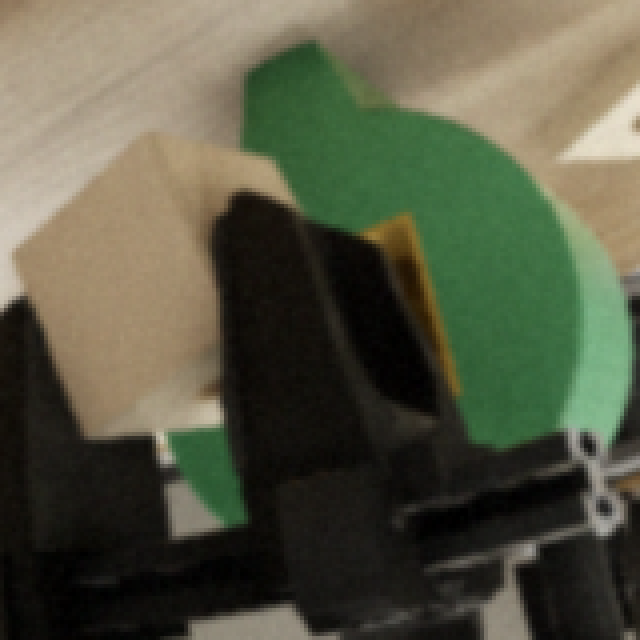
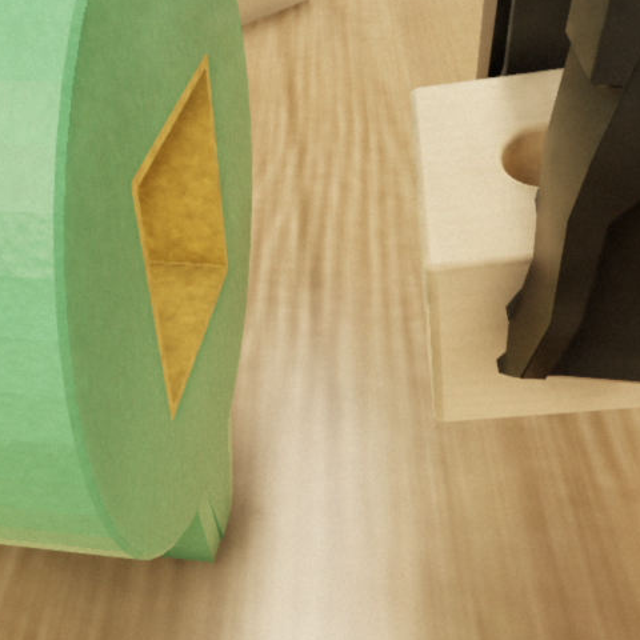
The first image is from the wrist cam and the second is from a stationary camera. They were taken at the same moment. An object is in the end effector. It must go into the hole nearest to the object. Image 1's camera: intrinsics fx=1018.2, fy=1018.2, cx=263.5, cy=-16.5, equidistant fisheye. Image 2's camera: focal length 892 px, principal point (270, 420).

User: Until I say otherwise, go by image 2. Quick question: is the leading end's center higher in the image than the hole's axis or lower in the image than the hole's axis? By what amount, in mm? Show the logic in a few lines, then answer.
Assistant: Leading end at (421, 260), hole at (189, 235)
Gap along the axis ≈ 29.9 mm
Pushed straight in, it lands at (193, 248)
Its miss has a component of 13.1 px toward the bottom of the picture
Scale that way ≈ 7.76 px/mm
Offset = 13.1 / 7.76 = 1.7 mm
Answer: Lower, 1.7 mm
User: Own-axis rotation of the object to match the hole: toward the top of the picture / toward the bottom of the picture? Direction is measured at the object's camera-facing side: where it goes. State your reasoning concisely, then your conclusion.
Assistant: Across its leading end, its midline runs from (413, 178) to (429, 355)
Matched to the hole, that would run from (415, 200) to (428, 333)
So it's rolled about 13° toward the bottom of the picture
Answer: Up
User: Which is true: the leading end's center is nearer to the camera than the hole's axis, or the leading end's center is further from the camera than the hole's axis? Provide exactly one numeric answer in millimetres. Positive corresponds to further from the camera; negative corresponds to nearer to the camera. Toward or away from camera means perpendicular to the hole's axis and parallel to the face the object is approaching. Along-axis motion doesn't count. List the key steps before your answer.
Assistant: Image 2: leading end at (421, 260), hole at (189, 235)
Image 1: leading end at (246, 295), hole at (344, 334)
Let g be the gap along the axis, d the offset away from image 2's camera, and s the offset downward in image 2
s ≈ 1.7 mm
In image 2 it looks 29.4 mm out along the axis: 0.97 g + 0.26 d = 29.4
In image 1 it looks 15.9 mm out along the axis: 0.46 g + 0.89 d = 15.9
Solving: g = 29.6 mm, d = 2.6 mm
Answer: 2.6
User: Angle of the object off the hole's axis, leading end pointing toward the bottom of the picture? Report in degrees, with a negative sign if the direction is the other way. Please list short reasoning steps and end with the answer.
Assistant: Leading end at (421, 260)
10 mm back along its center line: (501, 251)
If it were straight, that would be at (501, 264)
The difference has a component of 13.0 px toward the top of the picture
At about 8.13 px/mm, that's 13.0 / 8.13 = 1.6 mm
Its back end leans asin(1.6 / 10) = 9° that way, so its leading end points toward the bottom of the picture
Answer: 9
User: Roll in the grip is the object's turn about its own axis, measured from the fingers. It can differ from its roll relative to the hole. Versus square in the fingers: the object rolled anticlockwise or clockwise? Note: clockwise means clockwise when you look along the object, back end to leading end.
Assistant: Anticlockwise
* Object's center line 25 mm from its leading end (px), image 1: (135, 290)
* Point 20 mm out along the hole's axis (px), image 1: (287, 318)
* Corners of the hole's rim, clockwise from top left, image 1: (250, 283), (405, 222), (451, 390), (284, 443)
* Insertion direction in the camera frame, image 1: [0.51, 0.41, 0.75]
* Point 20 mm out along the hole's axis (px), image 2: (343, 242)
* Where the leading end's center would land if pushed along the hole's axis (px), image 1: (336, 322)
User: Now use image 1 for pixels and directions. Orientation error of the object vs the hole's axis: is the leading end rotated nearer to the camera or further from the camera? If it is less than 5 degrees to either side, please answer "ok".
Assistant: ok
